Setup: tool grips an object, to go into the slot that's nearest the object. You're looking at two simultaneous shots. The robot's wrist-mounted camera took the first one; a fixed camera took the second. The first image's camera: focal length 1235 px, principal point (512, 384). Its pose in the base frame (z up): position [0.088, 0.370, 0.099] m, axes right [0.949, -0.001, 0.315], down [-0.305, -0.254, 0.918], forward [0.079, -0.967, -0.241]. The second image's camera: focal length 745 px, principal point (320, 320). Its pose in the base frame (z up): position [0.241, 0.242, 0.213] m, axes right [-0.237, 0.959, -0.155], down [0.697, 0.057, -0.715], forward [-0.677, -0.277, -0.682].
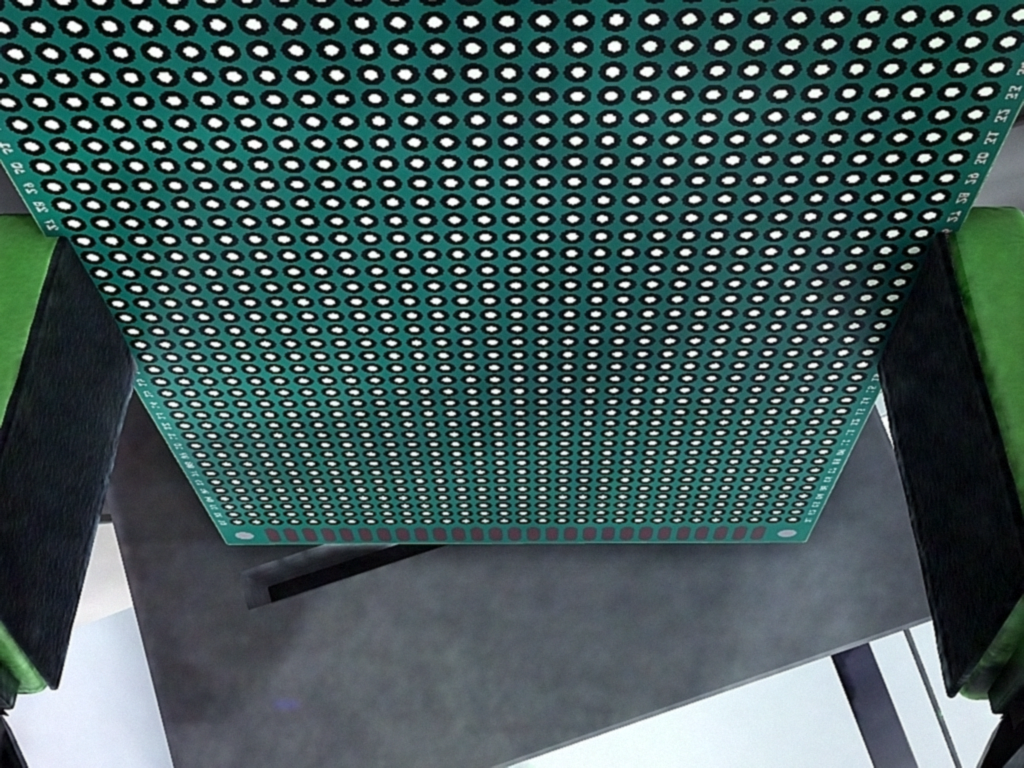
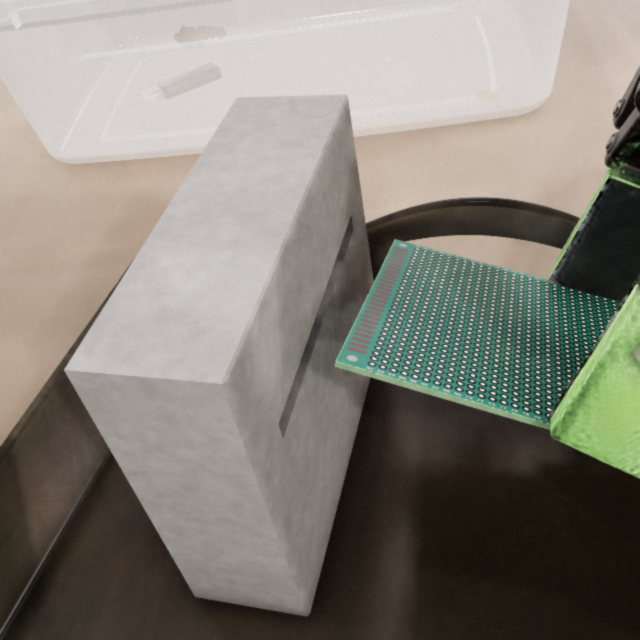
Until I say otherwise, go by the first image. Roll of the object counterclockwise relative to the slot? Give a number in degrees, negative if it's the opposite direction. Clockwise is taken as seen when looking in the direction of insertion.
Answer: -18
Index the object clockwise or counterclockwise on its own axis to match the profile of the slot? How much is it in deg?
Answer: 18 deg counterclockwise
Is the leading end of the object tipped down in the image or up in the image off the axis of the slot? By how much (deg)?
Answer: 15 deg down
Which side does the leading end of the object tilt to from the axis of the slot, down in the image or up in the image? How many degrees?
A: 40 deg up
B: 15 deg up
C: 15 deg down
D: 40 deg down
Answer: C
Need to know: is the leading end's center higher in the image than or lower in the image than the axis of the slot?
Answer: Lower
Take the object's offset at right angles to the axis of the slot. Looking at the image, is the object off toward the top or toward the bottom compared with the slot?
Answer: It's off toward the bottom of the image.
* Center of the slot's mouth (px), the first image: (513, 503)
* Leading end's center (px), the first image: (515, 538)
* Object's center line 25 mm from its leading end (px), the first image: (511, 459)
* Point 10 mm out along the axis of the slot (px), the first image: (513, 491)
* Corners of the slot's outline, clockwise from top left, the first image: (237, 572), (766, 400), (780, 435), (248, 610)
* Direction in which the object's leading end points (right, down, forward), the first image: [0.02, 0.49, 0.87]
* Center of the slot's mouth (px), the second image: (321, 312)
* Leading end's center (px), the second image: (369, 292)
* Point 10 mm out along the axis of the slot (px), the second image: (355, 314)
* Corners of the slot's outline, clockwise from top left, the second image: (351, 214), (353, 229), (282, 439), (278, 424)
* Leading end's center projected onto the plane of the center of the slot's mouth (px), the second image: (319, 289)
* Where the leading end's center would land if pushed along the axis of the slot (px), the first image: (515, 551)
